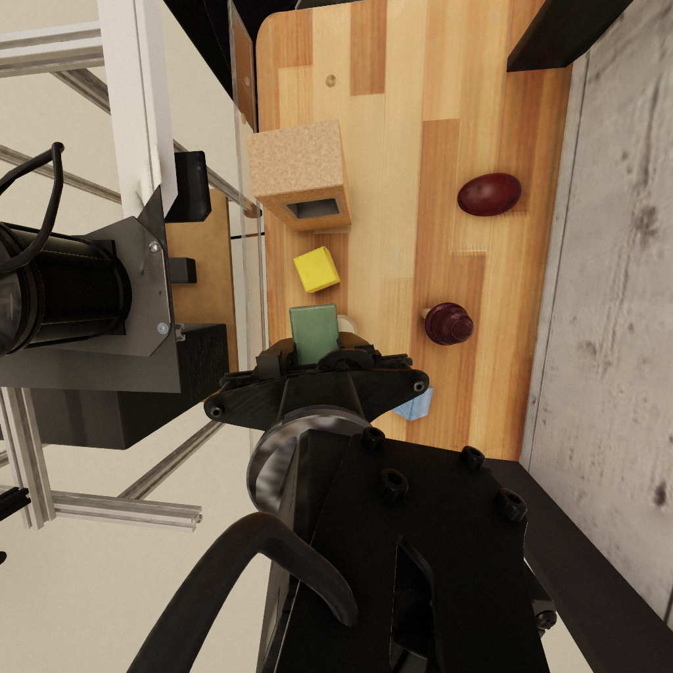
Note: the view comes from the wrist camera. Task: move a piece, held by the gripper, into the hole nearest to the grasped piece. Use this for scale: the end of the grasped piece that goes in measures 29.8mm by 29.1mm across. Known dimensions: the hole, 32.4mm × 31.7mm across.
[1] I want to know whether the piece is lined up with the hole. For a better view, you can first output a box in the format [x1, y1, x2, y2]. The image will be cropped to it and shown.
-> [130, 140, 410, 420]
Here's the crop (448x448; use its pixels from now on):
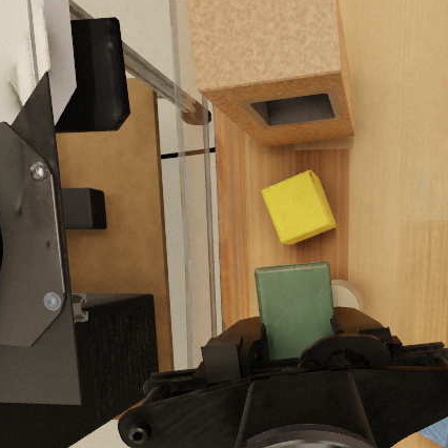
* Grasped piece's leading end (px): (293, 264)
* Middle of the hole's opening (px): (295, 111)
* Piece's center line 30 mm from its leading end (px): (300, 333)
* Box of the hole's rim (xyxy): [249, 92, 335, 126]
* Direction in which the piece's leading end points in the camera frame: [-0.09, -0.99, -0.14]
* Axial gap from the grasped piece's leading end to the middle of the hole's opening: 66.5 mm
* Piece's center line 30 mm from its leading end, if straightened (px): (300, 333)
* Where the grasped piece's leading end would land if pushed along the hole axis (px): (277, 97)

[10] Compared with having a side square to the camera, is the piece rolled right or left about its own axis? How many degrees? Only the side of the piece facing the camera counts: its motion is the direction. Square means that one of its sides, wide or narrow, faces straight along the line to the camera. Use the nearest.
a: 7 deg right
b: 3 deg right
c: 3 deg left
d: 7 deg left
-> c

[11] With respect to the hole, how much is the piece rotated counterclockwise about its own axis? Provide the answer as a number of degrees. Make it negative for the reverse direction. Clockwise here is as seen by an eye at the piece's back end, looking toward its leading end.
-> -9

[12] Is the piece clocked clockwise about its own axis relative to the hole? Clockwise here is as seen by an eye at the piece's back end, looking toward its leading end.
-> Yes

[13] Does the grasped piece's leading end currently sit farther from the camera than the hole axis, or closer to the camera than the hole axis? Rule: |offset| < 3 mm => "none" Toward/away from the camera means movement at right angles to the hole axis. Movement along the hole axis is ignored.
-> Closer

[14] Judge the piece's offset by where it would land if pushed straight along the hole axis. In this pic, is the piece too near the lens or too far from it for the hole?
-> Too near

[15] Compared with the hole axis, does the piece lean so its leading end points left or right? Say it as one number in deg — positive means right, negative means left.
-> 0

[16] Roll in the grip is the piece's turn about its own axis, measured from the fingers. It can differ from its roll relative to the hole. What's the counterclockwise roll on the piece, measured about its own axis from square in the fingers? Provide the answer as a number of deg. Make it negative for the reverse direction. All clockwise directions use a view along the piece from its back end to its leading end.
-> 2
